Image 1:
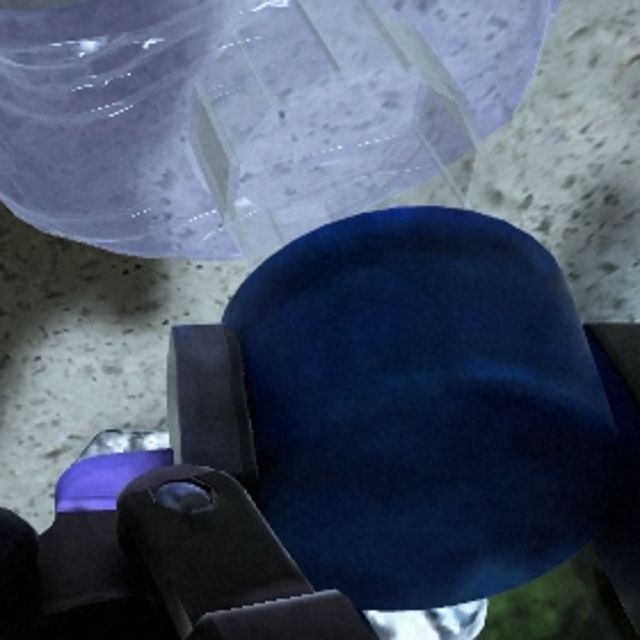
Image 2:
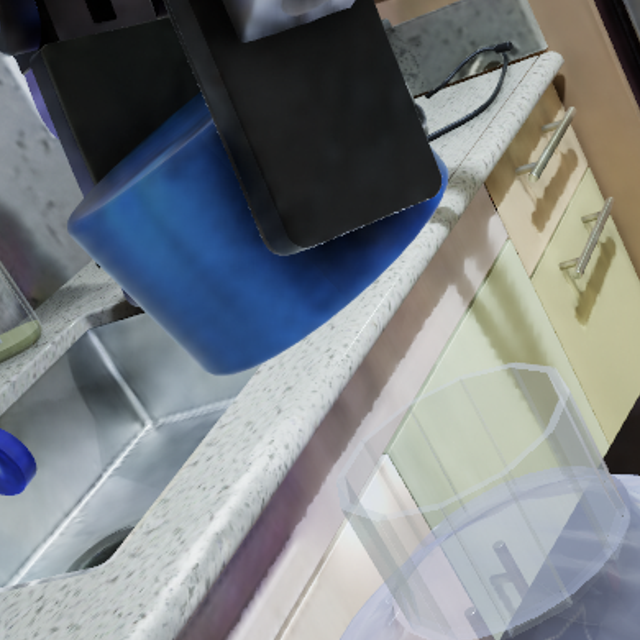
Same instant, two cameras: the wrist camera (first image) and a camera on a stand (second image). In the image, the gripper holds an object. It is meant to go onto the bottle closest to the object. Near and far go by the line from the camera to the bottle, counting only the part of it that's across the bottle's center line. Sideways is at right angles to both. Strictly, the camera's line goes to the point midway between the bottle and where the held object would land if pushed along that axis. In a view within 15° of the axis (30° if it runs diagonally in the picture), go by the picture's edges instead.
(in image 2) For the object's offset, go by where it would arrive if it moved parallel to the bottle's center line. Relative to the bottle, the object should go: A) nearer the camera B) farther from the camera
A
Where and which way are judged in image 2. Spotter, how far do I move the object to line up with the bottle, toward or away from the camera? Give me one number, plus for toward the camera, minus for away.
+3 mm
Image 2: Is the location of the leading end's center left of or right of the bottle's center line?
left
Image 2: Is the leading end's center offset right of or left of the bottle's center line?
left
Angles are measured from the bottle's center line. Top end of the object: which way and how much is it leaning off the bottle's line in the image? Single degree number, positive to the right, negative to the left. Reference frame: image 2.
-13°
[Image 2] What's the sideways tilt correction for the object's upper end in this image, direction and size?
Right, 13°
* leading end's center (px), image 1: [389, 330]
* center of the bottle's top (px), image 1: [355, 187]
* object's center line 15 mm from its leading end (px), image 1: [410, 429]
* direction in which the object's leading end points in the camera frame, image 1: [-0.04, -0.78, 0.63]
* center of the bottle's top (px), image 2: [450, 436]
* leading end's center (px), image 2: [330, 269]
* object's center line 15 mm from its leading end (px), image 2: [254, 185]
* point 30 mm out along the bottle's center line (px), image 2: [353, 255]
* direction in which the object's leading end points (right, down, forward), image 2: [0.58, 0.72, 0.39]
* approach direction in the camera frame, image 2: [0.39, 0.84, 0.39]
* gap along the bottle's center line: 29 mm
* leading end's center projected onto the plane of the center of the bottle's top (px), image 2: [424, 440]
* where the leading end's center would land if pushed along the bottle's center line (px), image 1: [321, 201]
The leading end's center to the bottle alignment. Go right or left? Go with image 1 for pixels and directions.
right
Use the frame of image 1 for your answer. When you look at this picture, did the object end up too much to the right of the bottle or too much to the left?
left
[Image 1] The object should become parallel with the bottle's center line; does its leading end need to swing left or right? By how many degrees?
12° left
